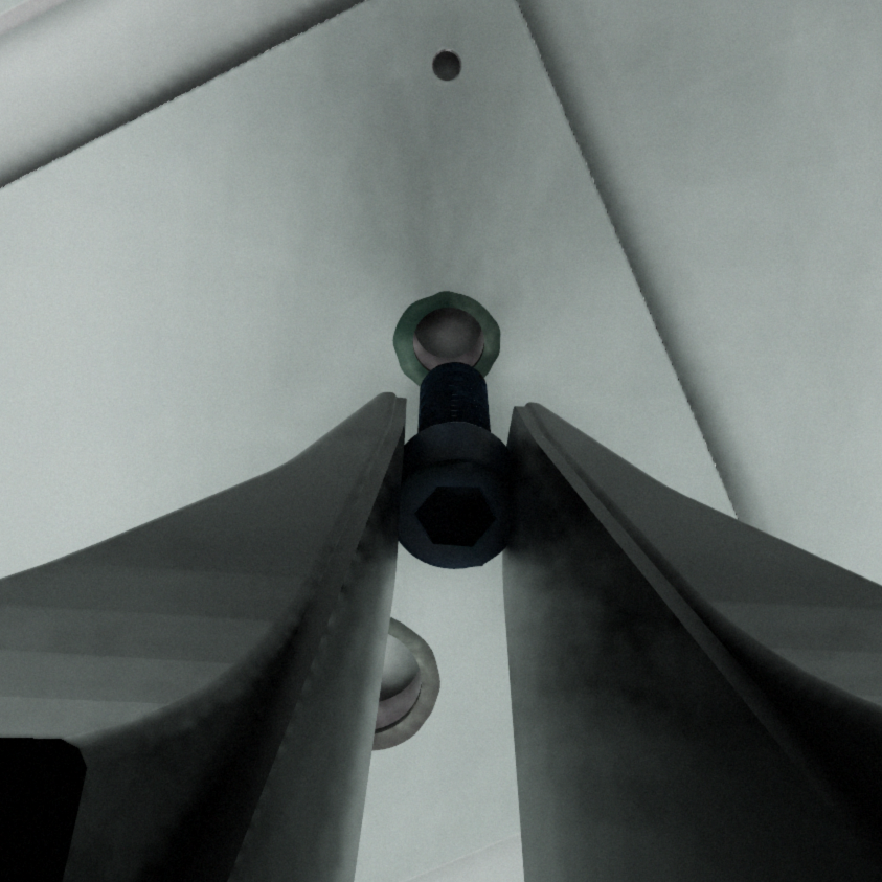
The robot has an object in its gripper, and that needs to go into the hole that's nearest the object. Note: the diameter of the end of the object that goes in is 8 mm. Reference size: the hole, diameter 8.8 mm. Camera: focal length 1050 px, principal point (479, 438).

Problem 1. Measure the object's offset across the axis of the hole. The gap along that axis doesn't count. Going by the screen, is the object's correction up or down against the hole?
The correction is up on the screen.
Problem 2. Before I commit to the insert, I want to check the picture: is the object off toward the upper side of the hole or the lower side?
It's off toward the lower side in the picture.
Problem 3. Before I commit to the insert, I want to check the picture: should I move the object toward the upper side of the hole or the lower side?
Move it toward the upper side in the picture.
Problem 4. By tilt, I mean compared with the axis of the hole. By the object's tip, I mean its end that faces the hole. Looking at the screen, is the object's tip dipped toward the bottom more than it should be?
No
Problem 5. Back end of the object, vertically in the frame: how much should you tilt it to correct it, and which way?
9°, up
